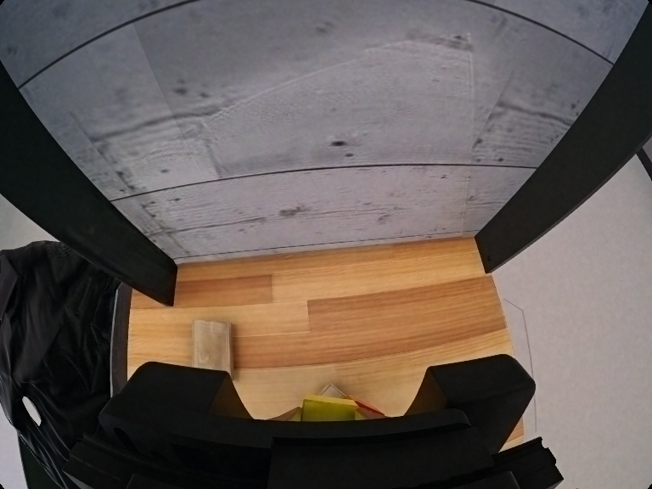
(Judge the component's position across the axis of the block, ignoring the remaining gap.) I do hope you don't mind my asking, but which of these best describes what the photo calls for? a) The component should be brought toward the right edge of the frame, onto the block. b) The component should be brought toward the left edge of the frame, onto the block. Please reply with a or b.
a
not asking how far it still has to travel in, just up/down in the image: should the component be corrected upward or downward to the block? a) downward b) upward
a
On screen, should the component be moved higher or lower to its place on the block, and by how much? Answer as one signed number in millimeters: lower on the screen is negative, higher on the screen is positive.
-9.9 mm
